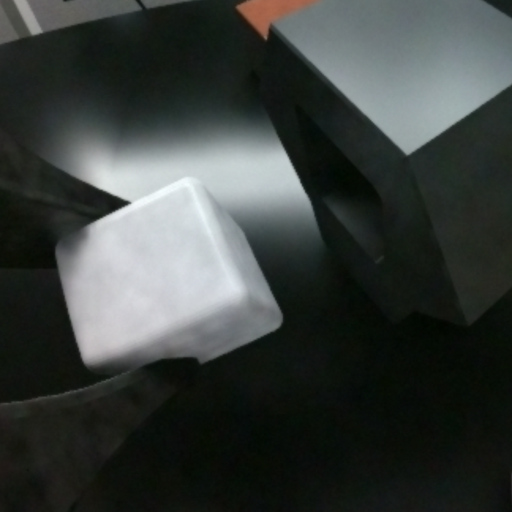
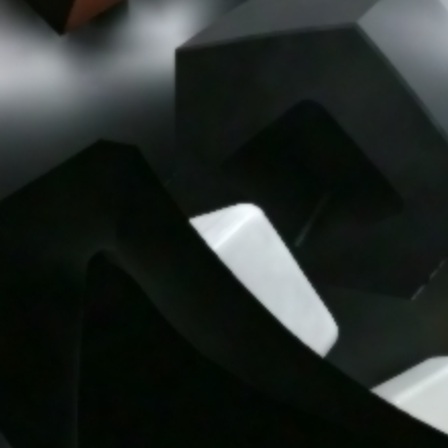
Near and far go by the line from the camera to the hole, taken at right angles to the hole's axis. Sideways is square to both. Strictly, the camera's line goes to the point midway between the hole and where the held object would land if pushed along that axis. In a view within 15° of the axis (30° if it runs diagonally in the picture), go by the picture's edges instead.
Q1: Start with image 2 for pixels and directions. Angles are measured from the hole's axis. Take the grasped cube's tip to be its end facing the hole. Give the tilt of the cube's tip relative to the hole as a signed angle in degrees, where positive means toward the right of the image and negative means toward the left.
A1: +9°
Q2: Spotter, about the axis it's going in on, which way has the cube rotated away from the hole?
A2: Clockwise
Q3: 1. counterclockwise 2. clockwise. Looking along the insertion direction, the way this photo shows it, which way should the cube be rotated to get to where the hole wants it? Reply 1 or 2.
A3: 1
